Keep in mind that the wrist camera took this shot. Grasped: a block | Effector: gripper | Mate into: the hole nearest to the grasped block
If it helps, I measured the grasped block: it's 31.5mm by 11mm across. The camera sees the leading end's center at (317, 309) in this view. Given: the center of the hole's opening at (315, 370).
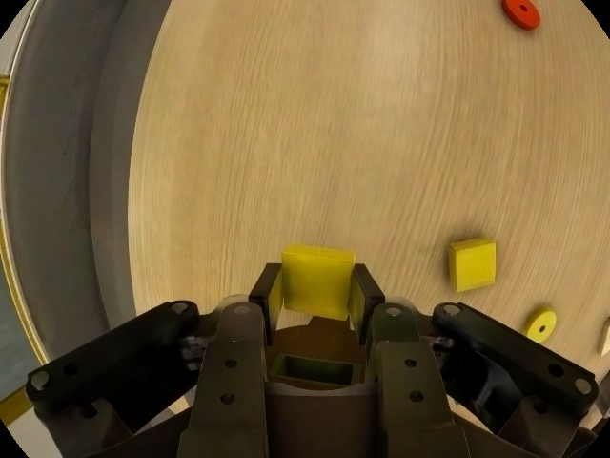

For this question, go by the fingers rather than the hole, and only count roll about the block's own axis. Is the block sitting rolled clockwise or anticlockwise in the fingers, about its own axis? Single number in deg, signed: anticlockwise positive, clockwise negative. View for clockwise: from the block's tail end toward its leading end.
-16
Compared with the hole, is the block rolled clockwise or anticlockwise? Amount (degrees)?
4° clockwise
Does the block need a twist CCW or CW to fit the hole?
It needs a 4° twist CCW.
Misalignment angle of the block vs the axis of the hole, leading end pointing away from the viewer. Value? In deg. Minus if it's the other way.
+7
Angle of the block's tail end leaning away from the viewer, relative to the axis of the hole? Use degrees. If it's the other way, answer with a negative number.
-7
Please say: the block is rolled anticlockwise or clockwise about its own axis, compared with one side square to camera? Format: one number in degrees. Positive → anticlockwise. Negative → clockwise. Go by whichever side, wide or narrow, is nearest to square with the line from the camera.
-15
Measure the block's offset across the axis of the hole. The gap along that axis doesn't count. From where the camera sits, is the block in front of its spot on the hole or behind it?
behind
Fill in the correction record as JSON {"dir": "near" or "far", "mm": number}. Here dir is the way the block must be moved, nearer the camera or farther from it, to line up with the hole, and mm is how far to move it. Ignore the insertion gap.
{"dir": "near", "mm": 20}
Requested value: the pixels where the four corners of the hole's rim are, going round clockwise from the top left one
(285, 355), (353, 364), (350, 385), (276, 374)
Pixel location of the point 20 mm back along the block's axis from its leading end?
(318, 275)
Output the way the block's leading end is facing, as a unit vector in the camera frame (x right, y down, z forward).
[0.00, 0.94, 0.33]
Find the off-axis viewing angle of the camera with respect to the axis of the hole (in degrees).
45
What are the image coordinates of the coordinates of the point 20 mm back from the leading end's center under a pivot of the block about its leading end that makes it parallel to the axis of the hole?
(317, 273)
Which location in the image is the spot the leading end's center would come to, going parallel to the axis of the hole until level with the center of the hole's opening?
(316, 345)
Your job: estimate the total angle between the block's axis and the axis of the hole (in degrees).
7
